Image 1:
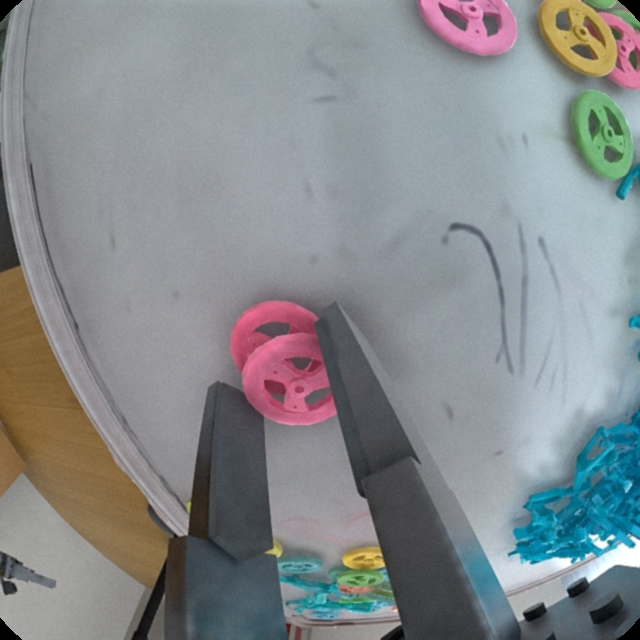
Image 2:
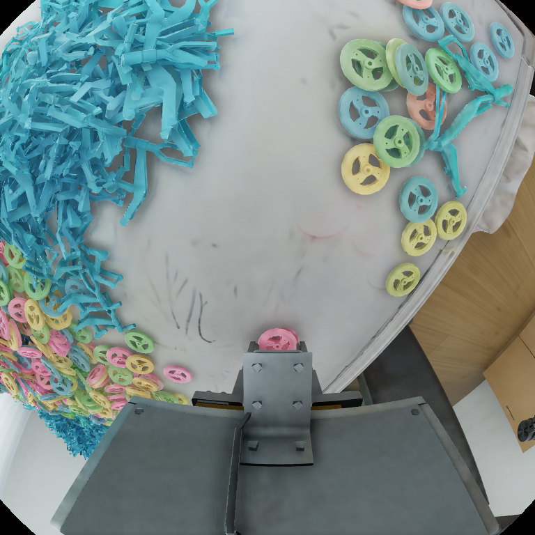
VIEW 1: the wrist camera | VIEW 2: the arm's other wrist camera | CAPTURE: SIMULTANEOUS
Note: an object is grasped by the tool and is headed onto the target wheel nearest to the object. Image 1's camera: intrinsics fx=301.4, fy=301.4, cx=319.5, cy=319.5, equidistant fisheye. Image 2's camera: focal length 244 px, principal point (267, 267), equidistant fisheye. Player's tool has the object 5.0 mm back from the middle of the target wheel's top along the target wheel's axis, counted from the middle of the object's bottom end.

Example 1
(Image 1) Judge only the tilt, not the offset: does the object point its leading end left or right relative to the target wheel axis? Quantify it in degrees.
left, 11°
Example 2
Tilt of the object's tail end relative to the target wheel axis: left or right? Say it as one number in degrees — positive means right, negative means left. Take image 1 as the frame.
11
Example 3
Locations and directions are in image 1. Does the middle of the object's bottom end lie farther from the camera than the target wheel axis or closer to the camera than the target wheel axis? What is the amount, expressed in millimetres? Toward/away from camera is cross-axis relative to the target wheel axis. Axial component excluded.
farther, 2 mm
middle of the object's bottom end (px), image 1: (298, 377)
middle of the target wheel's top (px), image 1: (278, 355)
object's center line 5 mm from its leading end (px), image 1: (299, 389)
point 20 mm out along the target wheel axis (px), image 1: (261, 396)
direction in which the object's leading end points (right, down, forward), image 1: [-0.08, -0.47, 0.88]
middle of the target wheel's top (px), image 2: (280, 343)
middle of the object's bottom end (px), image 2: (277, 342)
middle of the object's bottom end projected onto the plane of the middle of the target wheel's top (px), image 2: (277, 337)
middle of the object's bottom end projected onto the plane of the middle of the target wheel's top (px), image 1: (301, 368)
